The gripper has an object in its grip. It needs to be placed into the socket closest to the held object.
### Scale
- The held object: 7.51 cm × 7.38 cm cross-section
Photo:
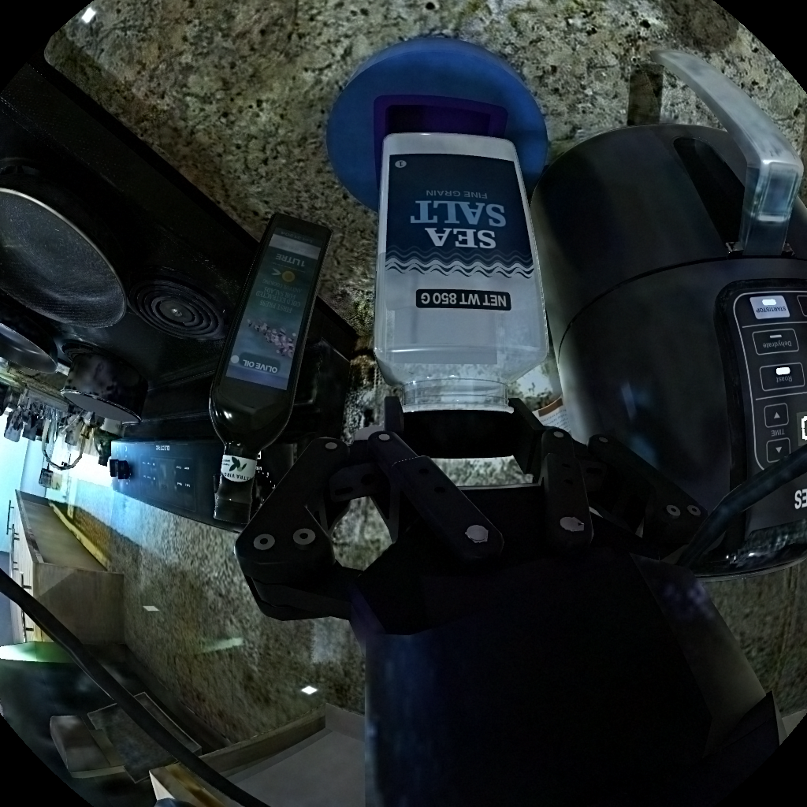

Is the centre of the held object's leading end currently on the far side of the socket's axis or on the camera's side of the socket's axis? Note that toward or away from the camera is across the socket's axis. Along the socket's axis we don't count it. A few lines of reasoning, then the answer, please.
Leading end at (445, 174), socket at (436, 151)
Gap along the axis ≈ 46.6 mm
Pushed straight in, it lands at (444, 141)
Its miss has a component of 10.3 px towards the camera
Scale that way ≈ 1.13 px/mm
Offset = 10.3 / 1.13 = 9.1 mm
Answer: Camera's side
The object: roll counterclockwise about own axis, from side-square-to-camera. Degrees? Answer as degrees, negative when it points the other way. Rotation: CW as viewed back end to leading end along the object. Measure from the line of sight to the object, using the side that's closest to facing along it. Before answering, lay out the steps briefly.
Across its leading end, its midline runs from (387, 173) to (501, 178)
Square to the camera, that would run from (388, 178) to (502, 173)
So it's rolled about 7° clockwise
Answer: -7
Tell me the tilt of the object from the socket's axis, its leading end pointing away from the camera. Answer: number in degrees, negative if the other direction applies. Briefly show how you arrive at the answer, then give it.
If it were straight, the object would be seen about 33° from end-on
It's seen about 46° from end-on
Its back end leans 46 - 33 = 13° away from the camera, so its leading end points towards the camera
Answer: -13
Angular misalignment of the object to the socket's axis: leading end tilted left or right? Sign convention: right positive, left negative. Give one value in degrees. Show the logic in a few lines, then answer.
Leading end at (445, 174)
50 mm back along its center line: (449, 237)
If it were straight, that would be at (445, 224)
The difference has a component of 4.6 px right
At about 1.87 px/mm, that's 4.6 / 1.87 = 2.5 mm
Its back end leans asin(2.5 / 50) = 3° that way, so its leading end points left
Answer: -3
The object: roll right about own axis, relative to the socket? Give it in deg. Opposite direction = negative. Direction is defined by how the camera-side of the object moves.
-2
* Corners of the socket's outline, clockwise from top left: (384, 103), (497, 113), (479, 195), (385, 187)
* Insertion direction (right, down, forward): [0.07, -0.94, 0.33]
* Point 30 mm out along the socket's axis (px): (436, 171)
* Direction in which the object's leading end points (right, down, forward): [0.01, -0.99, 0.12]
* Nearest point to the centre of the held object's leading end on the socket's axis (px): (436, 185)
